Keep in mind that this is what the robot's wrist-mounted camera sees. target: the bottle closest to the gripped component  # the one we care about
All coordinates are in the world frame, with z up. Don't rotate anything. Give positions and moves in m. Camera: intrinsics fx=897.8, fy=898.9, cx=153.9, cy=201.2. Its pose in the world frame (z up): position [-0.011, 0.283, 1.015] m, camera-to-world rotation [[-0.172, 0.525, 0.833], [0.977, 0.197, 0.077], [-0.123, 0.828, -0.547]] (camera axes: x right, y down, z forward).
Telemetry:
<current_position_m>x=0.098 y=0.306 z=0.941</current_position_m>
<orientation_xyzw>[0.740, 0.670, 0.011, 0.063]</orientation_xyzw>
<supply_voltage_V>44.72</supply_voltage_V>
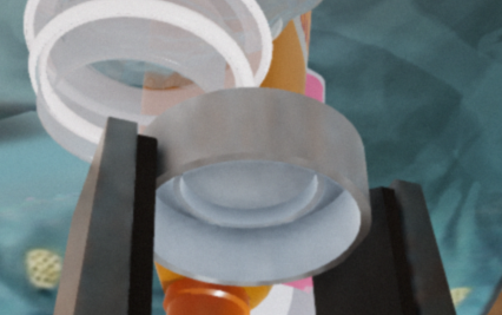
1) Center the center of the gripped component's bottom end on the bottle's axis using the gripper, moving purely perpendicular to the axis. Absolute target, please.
x=0.098 y=0.288 z=0.941
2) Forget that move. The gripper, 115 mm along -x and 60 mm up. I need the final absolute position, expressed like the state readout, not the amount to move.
x=-0.017 y=0.306 z=1.001
